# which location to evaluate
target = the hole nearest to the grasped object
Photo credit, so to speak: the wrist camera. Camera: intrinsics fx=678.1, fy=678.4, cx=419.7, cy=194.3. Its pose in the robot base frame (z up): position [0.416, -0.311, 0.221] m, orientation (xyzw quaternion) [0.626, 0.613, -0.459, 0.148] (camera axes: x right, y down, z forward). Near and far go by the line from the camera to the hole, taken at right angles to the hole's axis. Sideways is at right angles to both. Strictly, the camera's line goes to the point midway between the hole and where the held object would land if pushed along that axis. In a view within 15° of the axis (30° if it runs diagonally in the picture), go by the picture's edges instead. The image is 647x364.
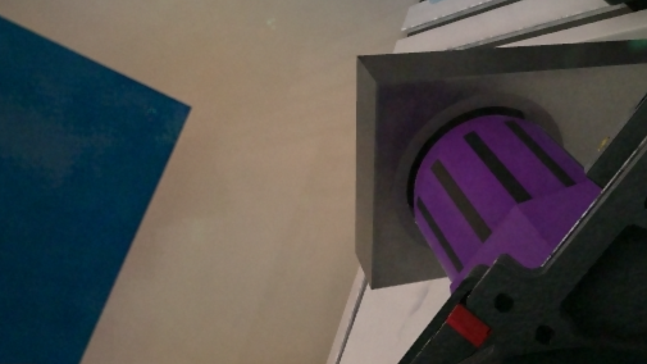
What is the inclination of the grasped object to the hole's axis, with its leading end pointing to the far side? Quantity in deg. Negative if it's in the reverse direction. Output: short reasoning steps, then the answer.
If it were straight, the grasped object would be seen about 38° from end-on
It's seen about 42° from end-on
Its tail end leans 42 - 38 = 4° to the far side, so its leading end points to the near side
Final answer: -4

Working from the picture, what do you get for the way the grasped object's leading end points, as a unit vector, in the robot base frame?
[-0.73, -0.68, 0.06]

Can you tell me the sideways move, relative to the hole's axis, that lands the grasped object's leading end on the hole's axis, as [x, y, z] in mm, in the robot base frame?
[0.9, -0.9, -4.2]

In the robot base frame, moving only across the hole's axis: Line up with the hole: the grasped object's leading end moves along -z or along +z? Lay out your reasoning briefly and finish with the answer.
Move right ≈ 0.1 mm, along [-0.67, 0.68, -0.30]
Move to the far side ≈ 4.4 mm, along [0.21, -0.22, -0.95]
z: 0.1 × -0.3 + 4.4 × -0.95 = -4.2 mm
Final answer: -z

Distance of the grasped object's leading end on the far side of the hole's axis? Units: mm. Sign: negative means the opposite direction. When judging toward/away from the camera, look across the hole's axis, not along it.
-4.4

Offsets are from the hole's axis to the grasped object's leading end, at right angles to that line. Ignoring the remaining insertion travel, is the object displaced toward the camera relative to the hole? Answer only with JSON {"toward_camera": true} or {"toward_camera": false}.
{"toward_camera": true}
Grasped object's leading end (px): (479, 177)
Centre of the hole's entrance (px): (481, 179)
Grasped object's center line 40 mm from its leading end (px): (537, 249)
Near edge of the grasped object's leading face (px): (443, 133)
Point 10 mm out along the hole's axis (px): (493, 193)
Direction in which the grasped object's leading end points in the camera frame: [-0.35, -0.54, 0.77]
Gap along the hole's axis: 3.9 mm
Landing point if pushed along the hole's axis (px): (474, 171)
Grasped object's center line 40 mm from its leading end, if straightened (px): (534, 244)
